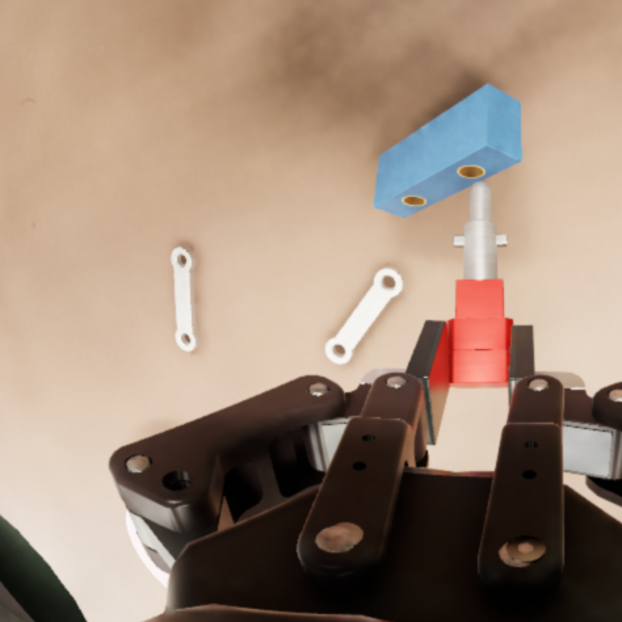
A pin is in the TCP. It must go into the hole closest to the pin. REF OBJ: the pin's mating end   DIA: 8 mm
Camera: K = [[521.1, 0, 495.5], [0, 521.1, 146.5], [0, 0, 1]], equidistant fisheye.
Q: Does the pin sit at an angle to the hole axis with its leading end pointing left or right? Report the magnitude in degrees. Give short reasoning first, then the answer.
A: Leading end at [480, 184]
50 mm back along its center line: [480, 309]
If it were straight, that would be at [478, 312]
The difference has a component of 2.0 px right
At about 2.9 px/mm, that's 2.0 / 2.9 = 0.7 mm
Its back end leans asin(0.7 / 50) = 1° that way, so its leading end points left
Answer: 1° left
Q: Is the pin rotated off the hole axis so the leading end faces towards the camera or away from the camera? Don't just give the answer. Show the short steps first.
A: If it were straight, the pin would be seen about 64° from end-on
It's seen about 59° from end-on
Its back end leans 64 - 59 = 5° towards the camera, so its leading end points away from the camera
Answer: Away
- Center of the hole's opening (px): [471, 171]
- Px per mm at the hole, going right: 2.6
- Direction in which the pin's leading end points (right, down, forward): [-0.01, -0.82, 0.57]
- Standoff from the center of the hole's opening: 5.3 mm
